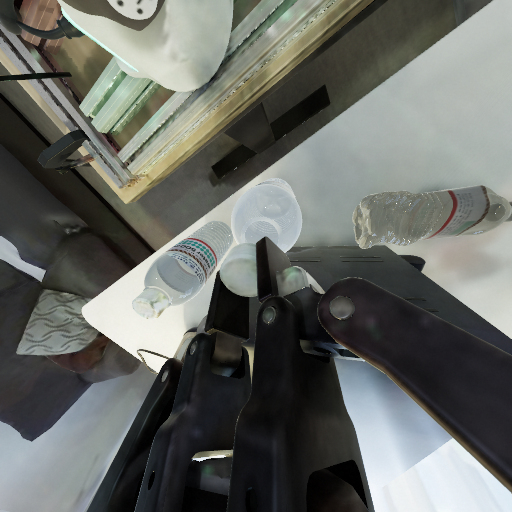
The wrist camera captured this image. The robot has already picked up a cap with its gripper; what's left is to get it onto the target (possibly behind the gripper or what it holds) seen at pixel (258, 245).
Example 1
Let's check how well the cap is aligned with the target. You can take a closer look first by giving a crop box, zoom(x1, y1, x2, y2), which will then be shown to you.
zoom(210, 200, 310, 300)
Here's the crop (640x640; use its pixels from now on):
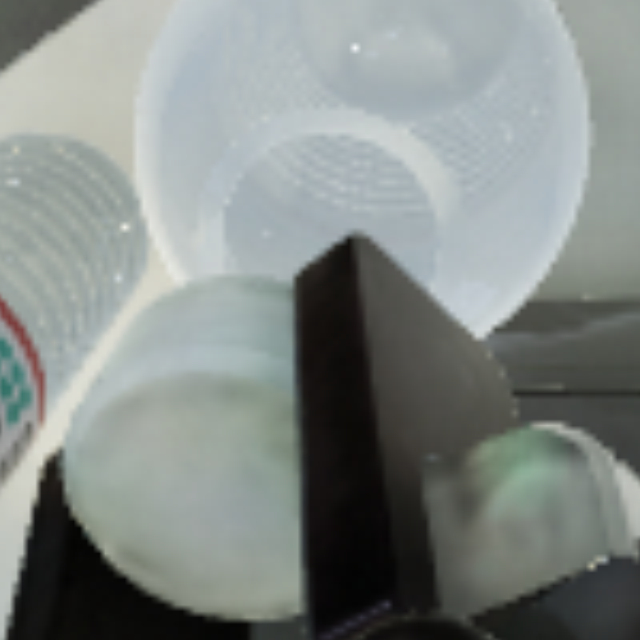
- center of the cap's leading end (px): [252, 409]
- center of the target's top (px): [313, 294]
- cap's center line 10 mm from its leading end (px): [229, 473]
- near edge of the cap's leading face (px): [295, 282]
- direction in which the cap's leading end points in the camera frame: [0.15, -0.48, 0.86]
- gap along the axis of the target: 13 mm
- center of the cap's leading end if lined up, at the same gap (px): [293, 356]
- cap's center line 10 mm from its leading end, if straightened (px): [229, 472]
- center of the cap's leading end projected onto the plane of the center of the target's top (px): [276, 343]
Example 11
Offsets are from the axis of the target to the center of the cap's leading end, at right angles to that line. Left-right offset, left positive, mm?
2 mm
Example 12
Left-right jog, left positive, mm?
-2 mm
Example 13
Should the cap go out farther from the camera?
No
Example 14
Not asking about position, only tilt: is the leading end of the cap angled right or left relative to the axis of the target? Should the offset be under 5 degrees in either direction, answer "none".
none
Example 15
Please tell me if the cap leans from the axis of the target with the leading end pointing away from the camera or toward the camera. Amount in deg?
0 degrees
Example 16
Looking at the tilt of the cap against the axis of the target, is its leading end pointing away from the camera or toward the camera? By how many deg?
0 degrees
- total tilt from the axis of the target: 1 degree
